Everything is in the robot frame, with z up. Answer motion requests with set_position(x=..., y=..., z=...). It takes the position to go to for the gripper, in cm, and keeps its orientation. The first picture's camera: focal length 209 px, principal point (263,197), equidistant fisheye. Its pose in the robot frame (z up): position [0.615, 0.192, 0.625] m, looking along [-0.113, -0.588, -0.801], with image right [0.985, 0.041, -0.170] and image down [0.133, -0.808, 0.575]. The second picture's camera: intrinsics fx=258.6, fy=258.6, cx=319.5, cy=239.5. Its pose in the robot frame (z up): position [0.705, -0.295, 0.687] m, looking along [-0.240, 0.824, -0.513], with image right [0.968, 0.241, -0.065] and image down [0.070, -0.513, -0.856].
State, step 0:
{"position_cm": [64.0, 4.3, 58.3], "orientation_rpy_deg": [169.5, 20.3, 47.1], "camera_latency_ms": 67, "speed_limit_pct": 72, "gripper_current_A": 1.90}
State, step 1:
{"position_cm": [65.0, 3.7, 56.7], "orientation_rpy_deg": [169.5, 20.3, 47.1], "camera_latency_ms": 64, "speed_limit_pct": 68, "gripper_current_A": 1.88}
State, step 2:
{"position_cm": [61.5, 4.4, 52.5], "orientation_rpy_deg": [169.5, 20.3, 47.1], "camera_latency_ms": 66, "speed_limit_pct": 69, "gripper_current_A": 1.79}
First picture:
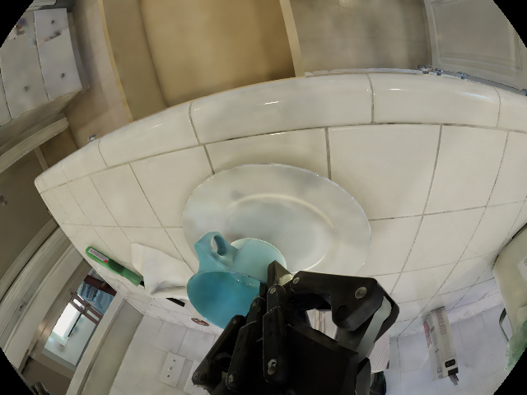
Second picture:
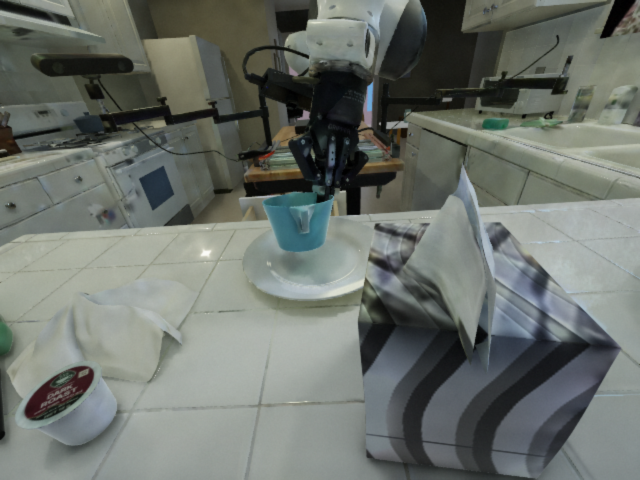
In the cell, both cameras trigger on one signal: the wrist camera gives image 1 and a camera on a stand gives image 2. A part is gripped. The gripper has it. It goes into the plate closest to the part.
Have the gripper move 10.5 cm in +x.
set_position(x=72.0, y=4.4, z=52.5)

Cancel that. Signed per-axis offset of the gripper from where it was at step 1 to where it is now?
[-3.5, 0.7, -4.2]
